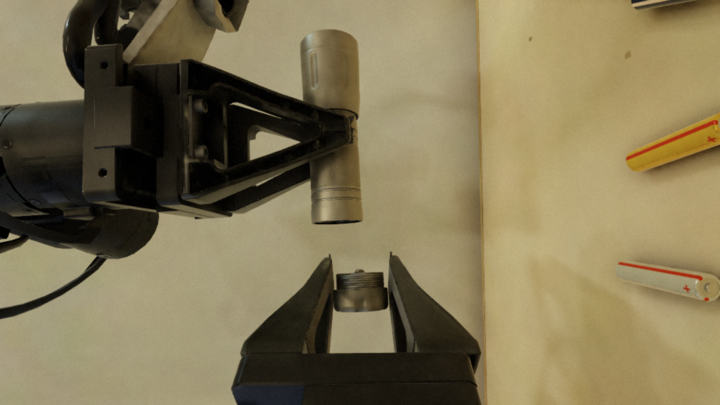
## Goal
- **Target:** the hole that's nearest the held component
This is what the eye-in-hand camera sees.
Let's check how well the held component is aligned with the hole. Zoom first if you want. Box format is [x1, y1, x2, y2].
[280, 190, 420, 330]
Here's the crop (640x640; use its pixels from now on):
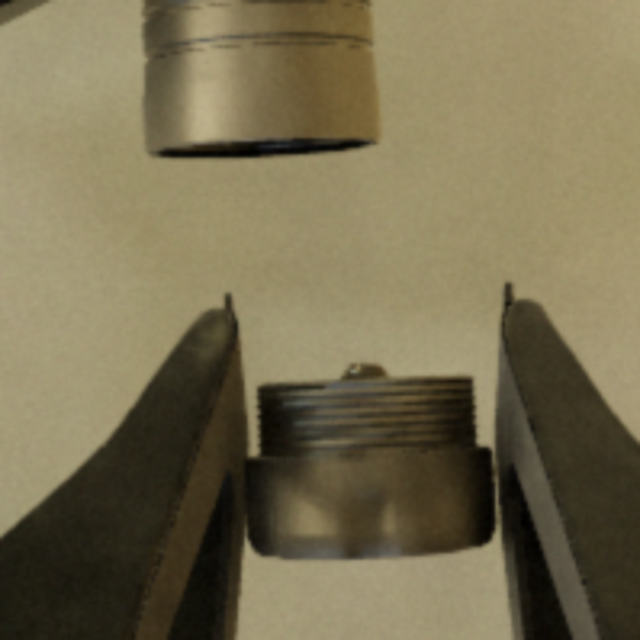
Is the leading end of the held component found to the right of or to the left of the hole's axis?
Right
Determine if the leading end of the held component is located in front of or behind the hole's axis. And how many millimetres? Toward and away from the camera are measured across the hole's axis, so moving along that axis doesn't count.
Can't tell exactly from this view: probably between 19 mm in front and 0 mm. I'd look again from closer, or from another side.
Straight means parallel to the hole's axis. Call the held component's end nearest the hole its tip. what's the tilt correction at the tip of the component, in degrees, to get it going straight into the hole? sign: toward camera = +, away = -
+5°
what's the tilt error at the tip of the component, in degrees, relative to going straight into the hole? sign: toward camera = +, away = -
-5°
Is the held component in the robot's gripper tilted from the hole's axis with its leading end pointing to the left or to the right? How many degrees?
Right, 1°
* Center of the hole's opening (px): (264, 148)
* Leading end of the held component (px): (364, 362)
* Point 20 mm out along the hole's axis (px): (272, 329)
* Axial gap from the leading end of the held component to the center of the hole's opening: 24 mm
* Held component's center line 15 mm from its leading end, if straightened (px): (372, 504)
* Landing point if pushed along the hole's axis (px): (352, 141)
